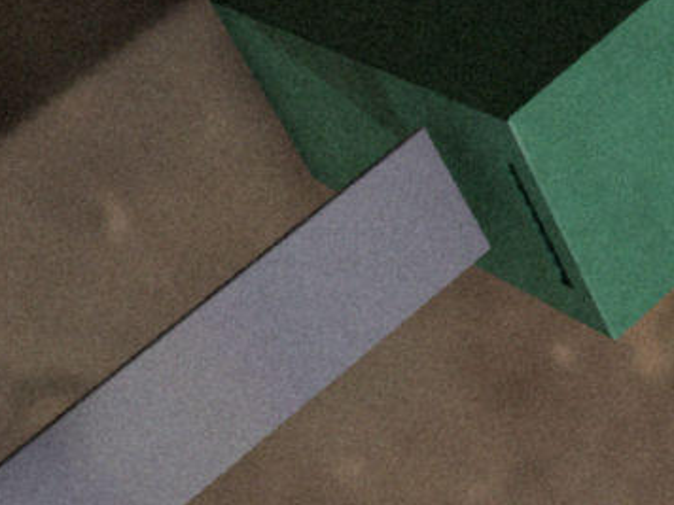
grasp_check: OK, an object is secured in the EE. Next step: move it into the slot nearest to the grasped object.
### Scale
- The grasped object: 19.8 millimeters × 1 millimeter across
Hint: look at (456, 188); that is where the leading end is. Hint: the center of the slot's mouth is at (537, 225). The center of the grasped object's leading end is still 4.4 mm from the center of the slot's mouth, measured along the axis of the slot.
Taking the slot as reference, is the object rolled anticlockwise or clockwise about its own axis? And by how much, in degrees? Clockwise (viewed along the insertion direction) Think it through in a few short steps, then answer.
Across its leading end, its midline runs from (422, 126) to (488, 246)
Matched to the slot, that would run from (426, 128) to (484, 244)
So it's rolled about 5° anticlockwise
=> anticlockwise, 5 degrees
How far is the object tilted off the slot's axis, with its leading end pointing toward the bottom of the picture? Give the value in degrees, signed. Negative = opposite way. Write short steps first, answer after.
Leading end at (456, 188)
50 mm back along its center line: (143, 443)
If it were straight, that would be at (148, 450)
The difference has a component of 8.0 px toward the top of the picture
At about 8.49 px/mm, that's 8.0 / 8.49 = 0.9 mm
Its back end leans asin(0.9 / 50) = 1° that way, so its leading end points toward the bottom of the picture
=> +1
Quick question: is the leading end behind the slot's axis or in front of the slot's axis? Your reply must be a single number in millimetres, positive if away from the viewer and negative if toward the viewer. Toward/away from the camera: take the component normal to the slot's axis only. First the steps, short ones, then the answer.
Leading end at (456, 188), slot at (537, 225)
Gap along the axis ≈ 4.4 mm
Pushed straight in, it lands at (482, 166)
Its miss has a component of 3.2 px away from the viewer
Scale that way ≈ 2.7 px/mm
Offset = 3.2 / 2.7 = 1.2 mm
=> +1.2
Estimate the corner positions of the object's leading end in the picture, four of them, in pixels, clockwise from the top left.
(420, 126), (425, 127), (490, 247), (486, 245)
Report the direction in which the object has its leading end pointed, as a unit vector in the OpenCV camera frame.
[0.75, -0.61, 0.25]
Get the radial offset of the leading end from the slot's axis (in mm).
10.2 mm
